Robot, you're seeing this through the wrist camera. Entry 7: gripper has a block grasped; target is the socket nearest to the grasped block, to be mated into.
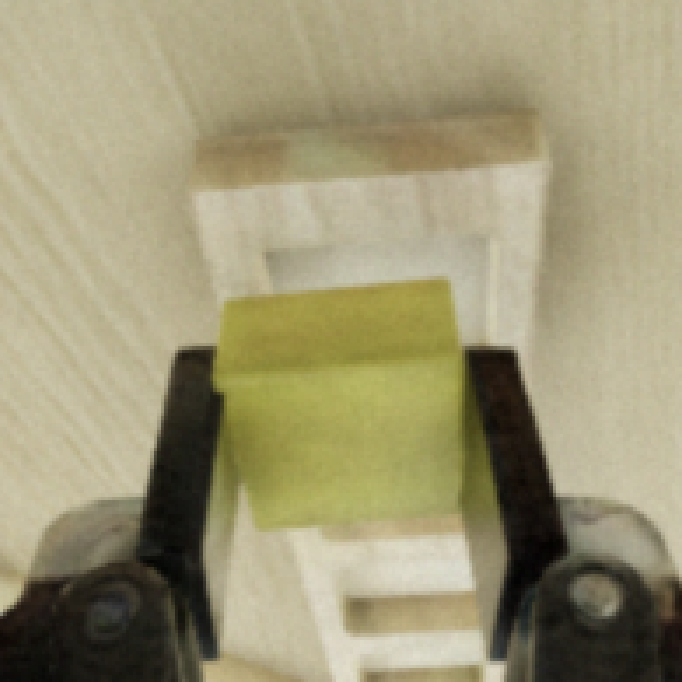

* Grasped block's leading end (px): (347, 369)
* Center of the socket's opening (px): (381, 328)
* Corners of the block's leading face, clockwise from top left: (221, 296), (450, 272), (457, 432), (261, 449)
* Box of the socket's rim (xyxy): [248, 231, 500, 407]
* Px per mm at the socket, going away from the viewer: 4.1
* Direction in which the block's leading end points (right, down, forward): [-0.02, -0.71, 0.71]
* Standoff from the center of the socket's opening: 2.18 cm
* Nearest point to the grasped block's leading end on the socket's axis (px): (386, 426)
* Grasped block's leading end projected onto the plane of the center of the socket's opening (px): (345, 268)
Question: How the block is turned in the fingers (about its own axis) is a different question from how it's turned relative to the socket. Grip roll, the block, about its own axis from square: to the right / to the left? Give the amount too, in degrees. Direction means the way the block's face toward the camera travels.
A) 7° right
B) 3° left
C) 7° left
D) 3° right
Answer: C
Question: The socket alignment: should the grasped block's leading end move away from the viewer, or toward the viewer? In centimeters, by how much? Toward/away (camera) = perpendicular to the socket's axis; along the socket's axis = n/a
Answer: Away, 1.40 cm
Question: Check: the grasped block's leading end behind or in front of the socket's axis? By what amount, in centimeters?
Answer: In front, 1.40 cm
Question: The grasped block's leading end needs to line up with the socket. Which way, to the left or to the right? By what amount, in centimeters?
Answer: Right, 0.57 cm
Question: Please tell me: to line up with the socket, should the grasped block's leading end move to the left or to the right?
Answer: Right
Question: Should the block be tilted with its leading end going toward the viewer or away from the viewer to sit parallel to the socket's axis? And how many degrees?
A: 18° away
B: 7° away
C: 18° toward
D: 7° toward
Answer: D
